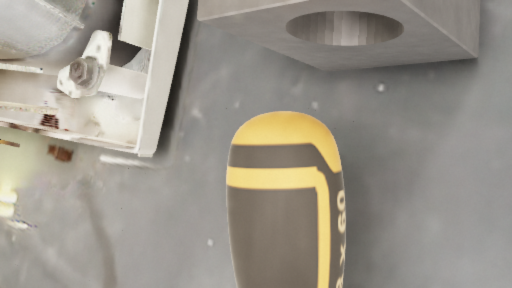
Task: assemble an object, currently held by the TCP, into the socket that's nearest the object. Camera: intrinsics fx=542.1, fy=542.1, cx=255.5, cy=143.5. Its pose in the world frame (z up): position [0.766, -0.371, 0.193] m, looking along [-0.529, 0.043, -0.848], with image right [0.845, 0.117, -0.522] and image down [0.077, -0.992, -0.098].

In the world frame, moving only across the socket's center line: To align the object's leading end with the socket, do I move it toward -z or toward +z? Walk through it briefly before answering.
Move to the right ≈ 16.1 mm, along [0.90, 0.06, -0.44]
Move away from the viewer ≈ 8.8 mm, along [-0.44, -0.03, -0.90]
z: 16.1 × -0.44 + 8.8 × -0.9 = -15.0 mm
So: -z
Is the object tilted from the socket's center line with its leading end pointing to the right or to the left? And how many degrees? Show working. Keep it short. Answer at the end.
Leading end at (281, 111)
30 mm back along its center line: (284, 220)
If it were straight, that would be at (274, 222)
The difference has a component of 9.2 px to the right
At about 3.68 px/mm, that's 9.2 / 3.68 = 2.5 mm
Its tail end leans asin(2.5 / 30) = 5° that way, so its leading end points to the left
So: left, 5 deg
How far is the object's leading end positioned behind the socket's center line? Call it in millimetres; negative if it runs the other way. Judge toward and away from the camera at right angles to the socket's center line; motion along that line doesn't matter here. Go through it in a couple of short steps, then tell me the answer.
Leading end at (281, 111), socket at (343, 29)
Gap along the axis ≈ 25.8 mm
Pushed straight in, it lands at (286, 18)
Its miss has a component of 9.4 px toward the viewer
Scale that way ≈ 1.07 px/mm
Offset = 9.4 / 1.07 = 8.8 mm
So: -8.8
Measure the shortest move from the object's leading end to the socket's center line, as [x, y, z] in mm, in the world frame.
[10.5, 0.7, -15.0]
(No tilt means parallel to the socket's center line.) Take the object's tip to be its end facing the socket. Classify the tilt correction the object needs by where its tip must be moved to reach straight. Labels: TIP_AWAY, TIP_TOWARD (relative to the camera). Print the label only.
TIP_AWAY
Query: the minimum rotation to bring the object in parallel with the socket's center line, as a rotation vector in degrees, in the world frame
[-9, -1, -1]
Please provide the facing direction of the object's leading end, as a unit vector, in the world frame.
[-0.08, 0.98, 0.16]
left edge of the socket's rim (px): (284, 28)
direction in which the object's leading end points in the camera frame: [-0.03, -1.00, -0.05]
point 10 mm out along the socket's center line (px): (341, 63)
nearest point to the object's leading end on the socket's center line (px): (339, 118)
